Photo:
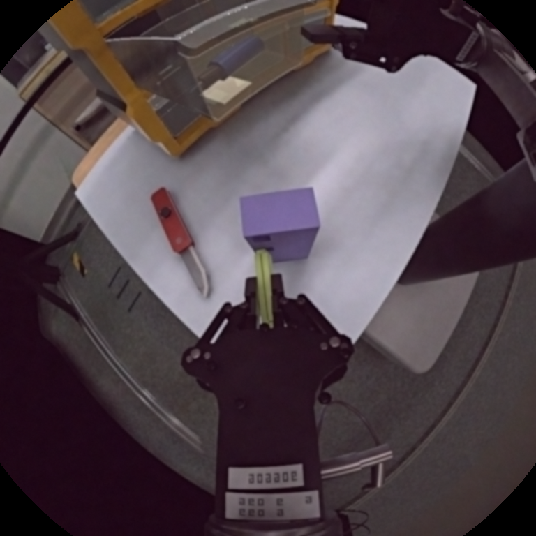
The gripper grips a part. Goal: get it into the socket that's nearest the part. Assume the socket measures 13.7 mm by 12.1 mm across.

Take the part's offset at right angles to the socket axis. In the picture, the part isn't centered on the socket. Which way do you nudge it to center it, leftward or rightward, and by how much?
Rightward, 3 mm

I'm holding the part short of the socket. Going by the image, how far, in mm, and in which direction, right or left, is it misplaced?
3 mm, left

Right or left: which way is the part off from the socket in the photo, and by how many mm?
Left, 3 mm
